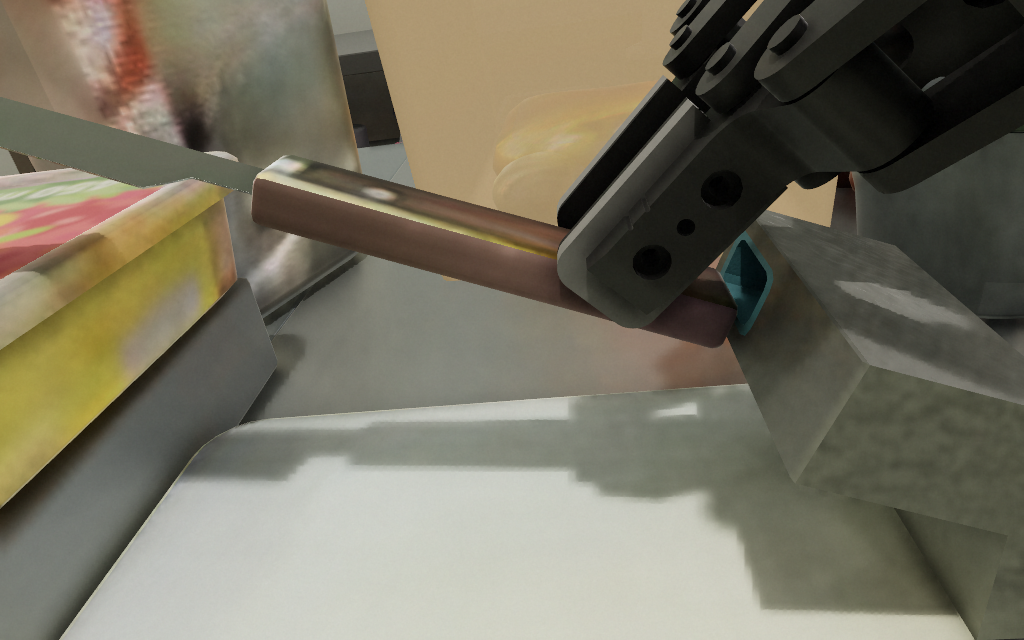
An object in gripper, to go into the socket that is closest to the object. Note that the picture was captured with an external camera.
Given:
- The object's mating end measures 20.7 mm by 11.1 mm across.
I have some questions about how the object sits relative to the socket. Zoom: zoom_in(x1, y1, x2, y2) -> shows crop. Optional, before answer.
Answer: zoom_in(420, 50, 860, 490)
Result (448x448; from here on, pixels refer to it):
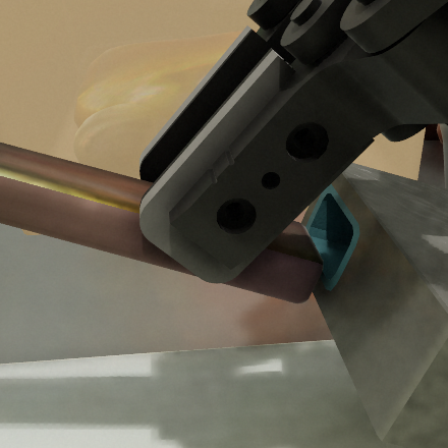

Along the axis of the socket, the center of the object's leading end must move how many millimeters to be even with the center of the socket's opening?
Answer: 1.4 mm

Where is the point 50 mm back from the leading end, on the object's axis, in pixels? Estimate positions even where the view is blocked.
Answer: (76, 201)

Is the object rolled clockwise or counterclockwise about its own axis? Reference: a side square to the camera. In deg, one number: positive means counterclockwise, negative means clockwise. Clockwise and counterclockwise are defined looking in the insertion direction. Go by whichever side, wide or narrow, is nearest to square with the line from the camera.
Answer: -23

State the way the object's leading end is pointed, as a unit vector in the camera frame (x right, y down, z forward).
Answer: [0.96, 0.25, 0.08]

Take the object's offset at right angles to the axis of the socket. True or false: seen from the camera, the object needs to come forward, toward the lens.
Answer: True

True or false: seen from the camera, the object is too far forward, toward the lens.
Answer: False

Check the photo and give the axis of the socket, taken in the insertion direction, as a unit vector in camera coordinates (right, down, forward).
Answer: [0.97, 0.25, 0.08]

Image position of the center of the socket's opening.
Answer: (328, 234)

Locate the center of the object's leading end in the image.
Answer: (307, 264)

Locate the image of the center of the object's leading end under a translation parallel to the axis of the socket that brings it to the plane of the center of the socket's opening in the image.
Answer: (314, 265)

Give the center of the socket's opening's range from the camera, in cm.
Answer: 14.7 cm

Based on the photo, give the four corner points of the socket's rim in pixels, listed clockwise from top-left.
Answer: (327, 188), (356, 231), (329, 285), (305, 237)

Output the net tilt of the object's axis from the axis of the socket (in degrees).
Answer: 0°
